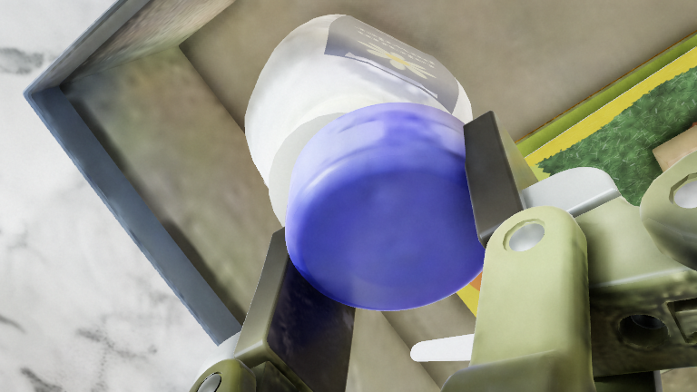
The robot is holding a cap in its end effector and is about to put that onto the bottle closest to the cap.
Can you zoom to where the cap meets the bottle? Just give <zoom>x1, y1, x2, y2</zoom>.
<zoom>180, 0, 560, 380</zoom>
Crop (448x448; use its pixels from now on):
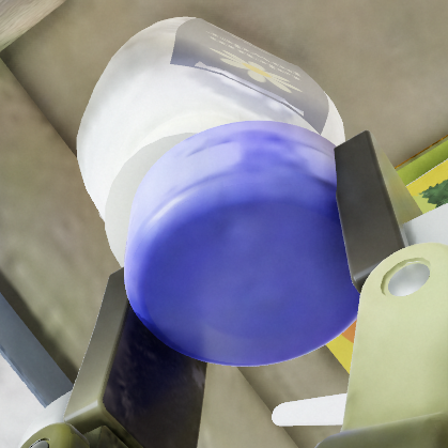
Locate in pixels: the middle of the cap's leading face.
(246, 220)
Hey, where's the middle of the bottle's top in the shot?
(195, 222)
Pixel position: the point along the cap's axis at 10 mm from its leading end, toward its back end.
(251, 258)
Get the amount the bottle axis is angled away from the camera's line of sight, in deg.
21
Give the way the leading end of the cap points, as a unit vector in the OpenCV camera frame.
[-0.02, -0.63, 0.78]
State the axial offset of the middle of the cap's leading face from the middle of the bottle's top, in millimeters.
18.2
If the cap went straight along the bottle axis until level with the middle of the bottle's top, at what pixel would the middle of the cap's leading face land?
(248, 187)
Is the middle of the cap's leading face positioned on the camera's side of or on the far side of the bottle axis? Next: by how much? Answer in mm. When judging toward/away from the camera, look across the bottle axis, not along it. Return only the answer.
8.6 mm to the camera's side
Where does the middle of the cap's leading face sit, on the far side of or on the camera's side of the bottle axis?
Camera's side
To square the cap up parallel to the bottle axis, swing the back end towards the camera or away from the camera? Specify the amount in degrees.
17 deg towards
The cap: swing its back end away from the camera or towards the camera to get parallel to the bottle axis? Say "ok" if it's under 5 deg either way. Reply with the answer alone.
Towards
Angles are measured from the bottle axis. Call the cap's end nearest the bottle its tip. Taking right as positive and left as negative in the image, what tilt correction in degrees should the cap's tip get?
8°
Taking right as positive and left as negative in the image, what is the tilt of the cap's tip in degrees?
-8°
